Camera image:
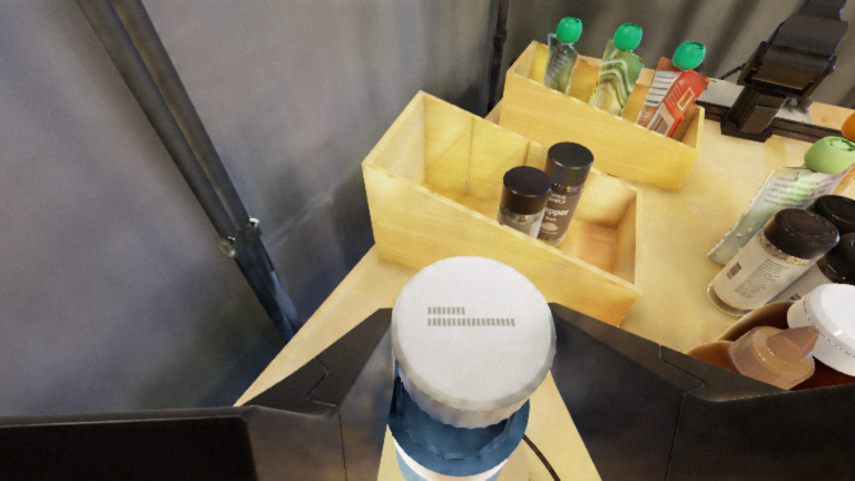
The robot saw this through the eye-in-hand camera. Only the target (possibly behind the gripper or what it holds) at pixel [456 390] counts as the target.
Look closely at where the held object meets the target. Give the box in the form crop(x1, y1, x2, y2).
crop(310, 191, 600, 481)
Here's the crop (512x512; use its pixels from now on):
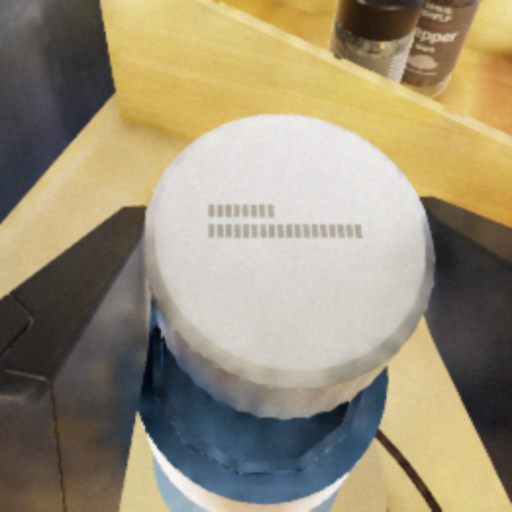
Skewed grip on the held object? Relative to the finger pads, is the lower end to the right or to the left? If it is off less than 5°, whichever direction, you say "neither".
neither
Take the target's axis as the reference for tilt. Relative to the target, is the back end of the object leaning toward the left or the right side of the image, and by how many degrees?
Toward the right side, 2 degrees
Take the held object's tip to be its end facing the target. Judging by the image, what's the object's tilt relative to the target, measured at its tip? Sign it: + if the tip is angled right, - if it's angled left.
-2°
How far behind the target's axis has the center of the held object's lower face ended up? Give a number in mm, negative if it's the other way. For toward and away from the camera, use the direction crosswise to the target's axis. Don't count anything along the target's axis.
+10
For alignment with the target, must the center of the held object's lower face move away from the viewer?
no
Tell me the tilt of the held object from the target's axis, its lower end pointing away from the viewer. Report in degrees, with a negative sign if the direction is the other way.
+5
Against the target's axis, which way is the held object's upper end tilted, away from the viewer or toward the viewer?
toward
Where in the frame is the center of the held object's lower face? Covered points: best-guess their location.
(276, 285)
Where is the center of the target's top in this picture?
(258, 352)
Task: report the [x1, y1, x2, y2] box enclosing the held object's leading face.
[153, 176, 399, 420]
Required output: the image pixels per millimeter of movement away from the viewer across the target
6.2
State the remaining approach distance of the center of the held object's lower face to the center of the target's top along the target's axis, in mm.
5 mm
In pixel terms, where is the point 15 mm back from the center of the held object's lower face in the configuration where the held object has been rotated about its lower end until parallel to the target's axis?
(282, 241)
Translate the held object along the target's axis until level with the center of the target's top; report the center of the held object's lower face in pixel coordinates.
(274, 297)
